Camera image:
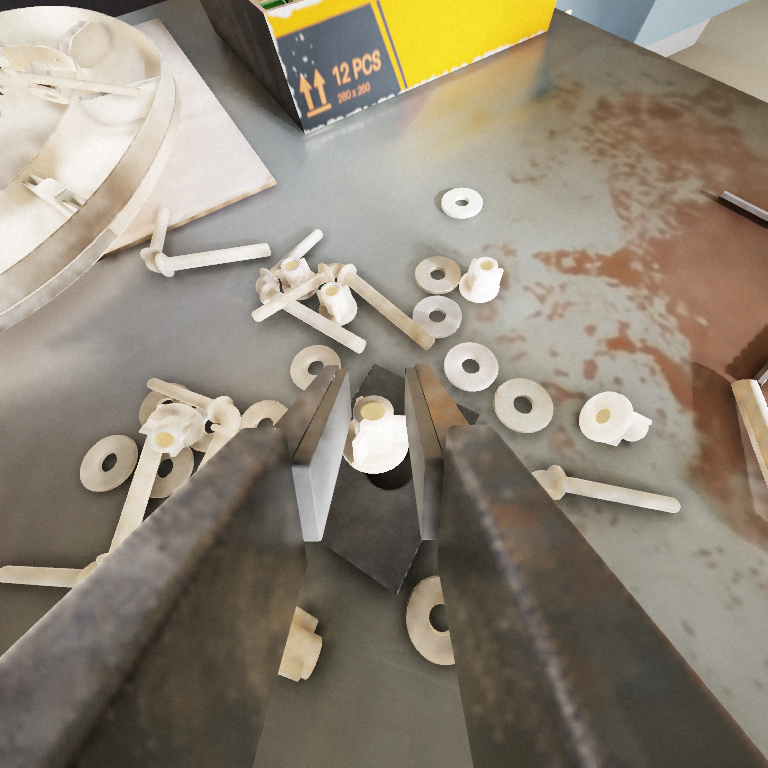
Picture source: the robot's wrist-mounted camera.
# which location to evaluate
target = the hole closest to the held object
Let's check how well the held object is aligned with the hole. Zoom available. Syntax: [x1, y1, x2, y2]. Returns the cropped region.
[310, 380, 440, 510]
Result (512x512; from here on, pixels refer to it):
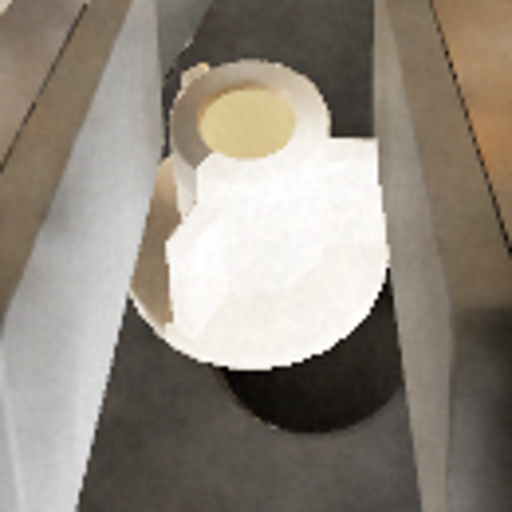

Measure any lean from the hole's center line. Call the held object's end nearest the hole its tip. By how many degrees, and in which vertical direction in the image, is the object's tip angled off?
22° down

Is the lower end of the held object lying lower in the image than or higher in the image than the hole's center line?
Higher
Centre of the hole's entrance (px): (309, 316)
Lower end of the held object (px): (255, 245)
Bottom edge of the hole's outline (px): (310, 435)
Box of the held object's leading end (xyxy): [123, 140, 386, 370]
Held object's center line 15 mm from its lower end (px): (249, 145)
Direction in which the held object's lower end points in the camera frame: [0.01, 0.69, 0.72]
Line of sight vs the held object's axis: 32 deg

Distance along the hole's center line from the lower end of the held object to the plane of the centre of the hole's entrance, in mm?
Can't tell exactly when looking along the axis: about 24 to 38 mm. A look from the side would settle it.
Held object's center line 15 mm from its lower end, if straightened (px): (236, 213)
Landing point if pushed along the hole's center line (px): (279, 285)
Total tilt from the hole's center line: 22 deg
